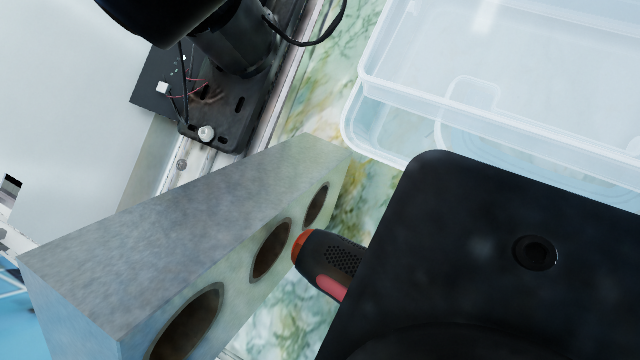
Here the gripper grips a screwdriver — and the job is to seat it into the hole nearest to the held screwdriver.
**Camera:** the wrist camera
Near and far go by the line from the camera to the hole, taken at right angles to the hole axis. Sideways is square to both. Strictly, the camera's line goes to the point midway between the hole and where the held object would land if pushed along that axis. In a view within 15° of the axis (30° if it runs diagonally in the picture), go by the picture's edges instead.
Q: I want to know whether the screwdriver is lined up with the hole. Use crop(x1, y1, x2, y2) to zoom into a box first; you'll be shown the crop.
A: crop(190, 150, 350, 310)
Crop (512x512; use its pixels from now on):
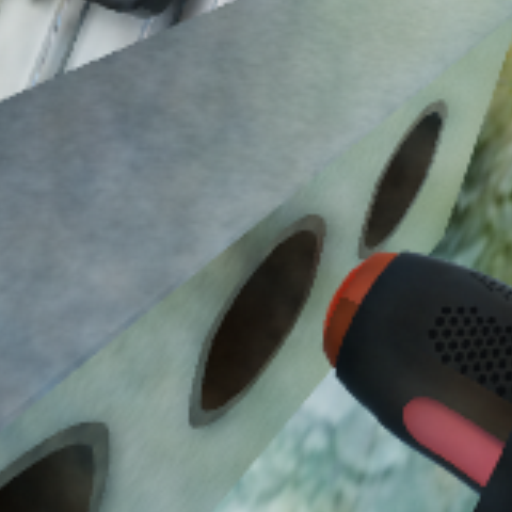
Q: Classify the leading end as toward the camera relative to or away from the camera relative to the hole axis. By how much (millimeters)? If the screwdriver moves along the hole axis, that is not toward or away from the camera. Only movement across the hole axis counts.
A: Away, 13.6 mm
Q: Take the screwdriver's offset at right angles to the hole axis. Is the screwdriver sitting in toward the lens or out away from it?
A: out
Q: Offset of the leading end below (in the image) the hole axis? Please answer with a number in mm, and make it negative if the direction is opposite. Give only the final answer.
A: -8.9
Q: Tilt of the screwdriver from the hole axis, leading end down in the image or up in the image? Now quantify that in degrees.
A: Up, 1°
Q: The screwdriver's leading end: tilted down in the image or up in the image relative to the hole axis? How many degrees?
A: Up, 1°
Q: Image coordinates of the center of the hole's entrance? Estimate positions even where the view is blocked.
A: (262, 318)
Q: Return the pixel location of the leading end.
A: (340, 295)
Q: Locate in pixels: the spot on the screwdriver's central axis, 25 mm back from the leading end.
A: (473, 371)
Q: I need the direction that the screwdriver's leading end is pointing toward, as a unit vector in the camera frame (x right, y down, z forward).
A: [-0.86, -0.42, 0.28]
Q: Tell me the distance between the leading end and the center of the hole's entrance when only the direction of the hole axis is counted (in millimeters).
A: 5.4 mm
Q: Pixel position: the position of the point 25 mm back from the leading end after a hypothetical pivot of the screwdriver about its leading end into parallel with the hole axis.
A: (474, 369)
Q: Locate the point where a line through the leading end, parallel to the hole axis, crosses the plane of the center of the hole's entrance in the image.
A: (312, 280)
